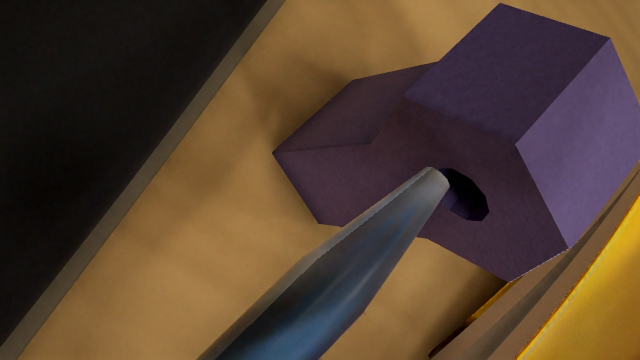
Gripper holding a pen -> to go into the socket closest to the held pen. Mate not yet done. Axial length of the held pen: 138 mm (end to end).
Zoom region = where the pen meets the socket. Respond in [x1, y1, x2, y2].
[220, 20, 520, 320]
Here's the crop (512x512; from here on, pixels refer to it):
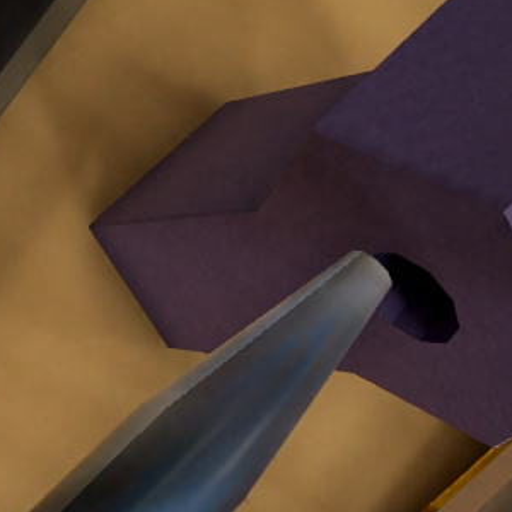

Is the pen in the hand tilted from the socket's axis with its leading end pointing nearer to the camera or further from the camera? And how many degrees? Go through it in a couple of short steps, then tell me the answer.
Leading end at (370, 269)
20 mm back along its center line: (189, 462)
If it were straight, that would be at (197, 454)
The difference has a component of 14.4 px further from the camera
At about 5.38 px/mm, that's 14.4 / 5.38 = 2.7 mm
Its rear end leans asin(2.7 / 20) = 8° that way, so its leading end points nearer to the camera
Answer: nearer, 8°

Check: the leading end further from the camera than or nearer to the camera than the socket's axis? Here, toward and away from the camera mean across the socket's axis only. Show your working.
Leading end at (370, 269), socket at (408, 298)
Gap along the axis ≈ 4.0 mm
Pushed straight in, it lands at (402, 236)
Its miss has a component of 42.4 px nearer to the camera
Scale that way ≈ 7.26 px/mm
Offset = 42.4 / 7.26 = 5.8 mm
Answer: nearer

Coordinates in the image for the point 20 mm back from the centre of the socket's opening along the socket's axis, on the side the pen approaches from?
(250, 473)

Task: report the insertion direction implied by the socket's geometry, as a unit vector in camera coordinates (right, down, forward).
[0.65, -0.62, 0.44]

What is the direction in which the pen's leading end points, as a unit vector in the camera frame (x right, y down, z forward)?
[0.67, -0.67, 0.32]
